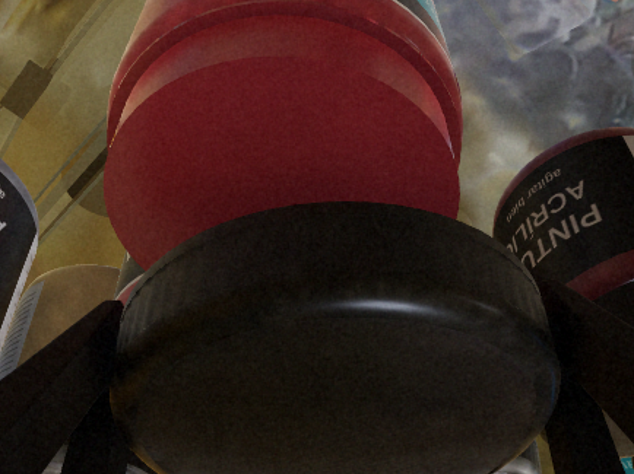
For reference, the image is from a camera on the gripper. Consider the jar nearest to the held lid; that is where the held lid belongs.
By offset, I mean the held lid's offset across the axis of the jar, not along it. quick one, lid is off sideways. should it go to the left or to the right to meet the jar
to the left

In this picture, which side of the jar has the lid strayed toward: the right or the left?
It has strayed toward the right.

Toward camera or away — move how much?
13.3 mm toward the camera.

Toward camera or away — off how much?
13.3 mm away from the camera.

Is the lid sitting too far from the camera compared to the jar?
Yes
